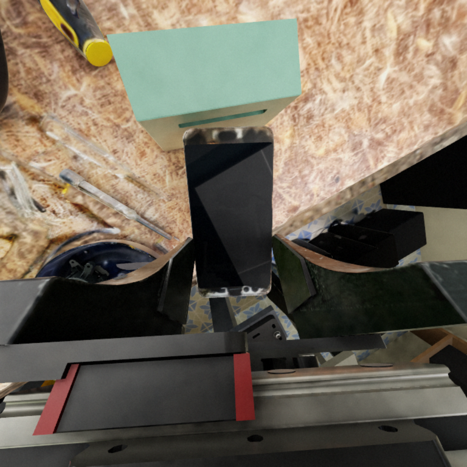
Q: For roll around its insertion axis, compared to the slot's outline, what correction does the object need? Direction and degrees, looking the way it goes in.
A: Clockwise 11°
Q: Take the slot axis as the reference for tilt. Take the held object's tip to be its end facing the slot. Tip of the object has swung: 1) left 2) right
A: 2
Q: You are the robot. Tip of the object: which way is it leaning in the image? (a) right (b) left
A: a
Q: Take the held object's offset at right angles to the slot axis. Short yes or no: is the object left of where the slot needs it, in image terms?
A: No
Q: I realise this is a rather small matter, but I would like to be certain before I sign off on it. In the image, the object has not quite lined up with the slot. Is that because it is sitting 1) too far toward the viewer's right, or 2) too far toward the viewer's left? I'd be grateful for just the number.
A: 1
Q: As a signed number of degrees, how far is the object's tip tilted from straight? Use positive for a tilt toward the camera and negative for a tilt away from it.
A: -6°
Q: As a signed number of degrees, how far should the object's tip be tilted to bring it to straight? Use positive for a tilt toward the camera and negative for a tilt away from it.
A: +6°
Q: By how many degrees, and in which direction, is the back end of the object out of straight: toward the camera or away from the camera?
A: 6°, toward the camera
